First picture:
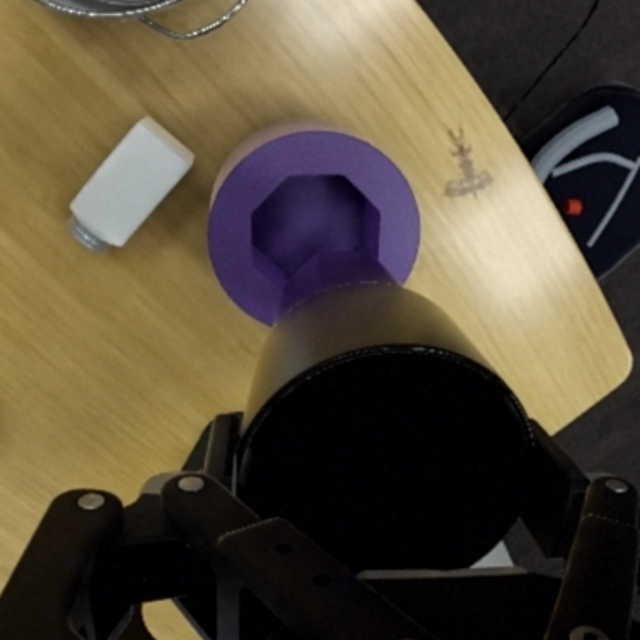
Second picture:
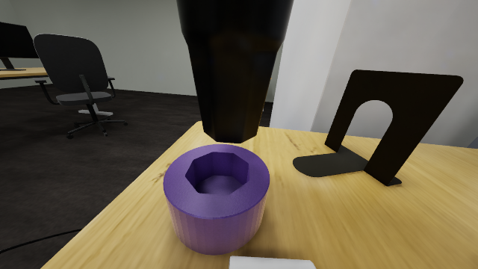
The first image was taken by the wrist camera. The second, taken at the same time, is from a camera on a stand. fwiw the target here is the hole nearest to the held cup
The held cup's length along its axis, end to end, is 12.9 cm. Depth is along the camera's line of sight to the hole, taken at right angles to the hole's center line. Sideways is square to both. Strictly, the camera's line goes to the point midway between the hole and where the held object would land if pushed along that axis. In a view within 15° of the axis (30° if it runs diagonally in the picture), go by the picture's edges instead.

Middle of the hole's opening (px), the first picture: (316, 237)
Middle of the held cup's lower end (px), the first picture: (342, 307)
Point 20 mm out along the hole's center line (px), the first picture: (322, 251)
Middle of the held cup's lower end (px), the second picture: (231, 128)
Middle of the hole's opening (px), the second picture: (219, 169)
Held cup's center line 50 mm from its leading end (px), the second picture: (232, 75)
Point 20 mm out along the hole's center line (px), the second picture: (219, 152)
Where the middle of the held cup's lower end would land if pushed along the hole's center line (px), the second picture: (229, 158)
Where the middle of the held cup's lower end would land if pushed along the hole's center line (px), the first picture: (330, 276)
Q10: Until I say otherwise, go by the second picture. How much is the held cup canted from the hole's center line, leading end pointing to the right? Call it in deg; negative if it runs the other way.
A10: 0.4
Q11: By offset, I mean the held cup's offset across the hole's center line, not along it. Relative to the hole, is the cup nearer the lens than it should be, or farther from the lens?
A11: Farther
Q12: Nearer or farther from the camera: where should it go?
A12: nearer
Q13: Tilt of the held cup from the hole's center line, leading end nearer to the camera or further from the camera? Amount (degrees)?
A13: Further, 5.7°
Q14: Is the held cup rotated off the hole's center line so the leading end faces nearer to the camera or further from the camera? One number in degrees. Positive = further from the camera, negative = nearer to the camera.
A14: 5.7
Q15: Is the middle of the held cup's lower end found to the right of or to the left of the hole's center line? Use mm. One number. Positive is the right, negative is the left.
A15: 11
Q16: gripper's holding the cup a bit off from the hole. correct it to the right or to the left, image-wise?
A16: to the left
